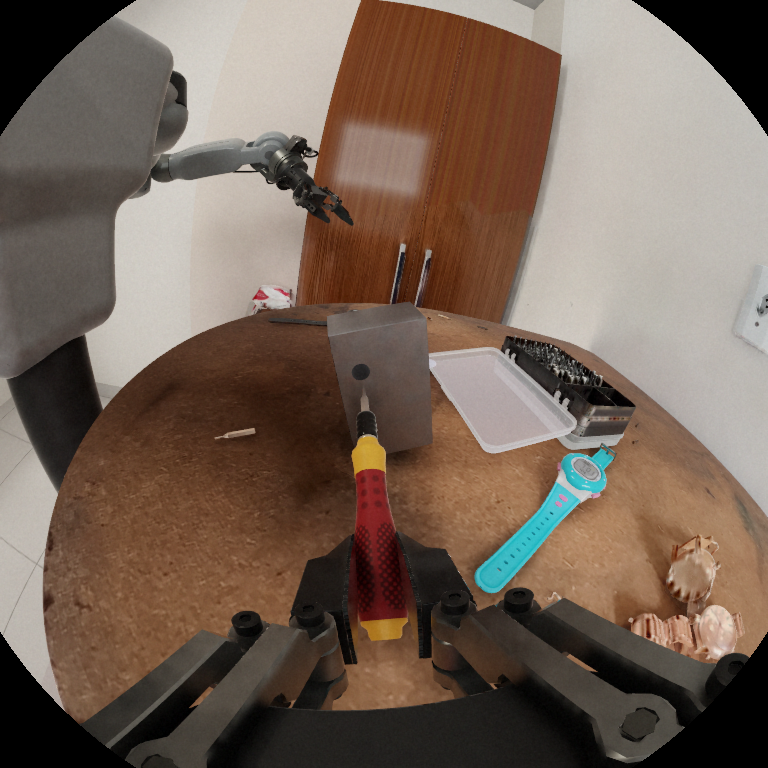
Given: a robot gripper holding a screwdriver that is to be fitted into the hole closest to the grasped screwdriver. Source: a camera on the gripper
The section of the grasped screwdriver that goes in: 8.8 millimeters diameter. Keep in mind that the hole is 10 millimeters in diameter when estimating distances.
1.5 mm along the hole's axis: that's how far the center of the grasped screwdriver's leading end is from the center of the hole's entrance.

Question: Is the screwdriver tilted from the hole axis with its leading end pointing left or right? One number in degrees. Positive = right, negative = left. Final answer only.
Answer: 7
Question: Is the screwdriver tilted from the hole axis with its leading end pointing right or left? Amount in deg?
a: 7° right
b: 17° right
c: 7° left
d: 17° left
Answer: a
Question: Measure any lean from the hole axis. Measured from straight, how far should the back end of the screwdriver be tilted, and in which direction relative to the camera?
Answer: 14°, toward the camera
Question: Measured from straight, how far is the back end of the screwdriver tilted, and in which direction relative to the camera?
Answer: 14°, away from the camera
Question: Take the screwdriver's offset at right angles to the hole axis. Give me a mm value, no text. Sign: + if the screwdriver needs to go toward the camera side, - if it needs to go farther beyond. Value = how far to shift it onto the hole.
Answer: 8.8
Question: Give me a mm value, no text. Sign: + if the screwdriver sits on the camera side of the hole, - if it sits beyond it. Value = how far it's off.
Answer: -8.8
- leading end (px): (363, 387)
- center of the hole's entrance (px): (360, 372)
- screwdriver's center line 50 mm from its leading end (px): (369, 467)
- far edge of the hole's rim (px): (362, 379)
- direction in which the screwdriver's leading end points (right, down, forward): [-0.10, -0.70, 0.70]
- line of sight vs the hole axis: 28°
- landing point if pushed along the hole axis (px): (363, 386)
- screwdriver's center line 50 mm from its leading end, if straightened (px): (379, 447)
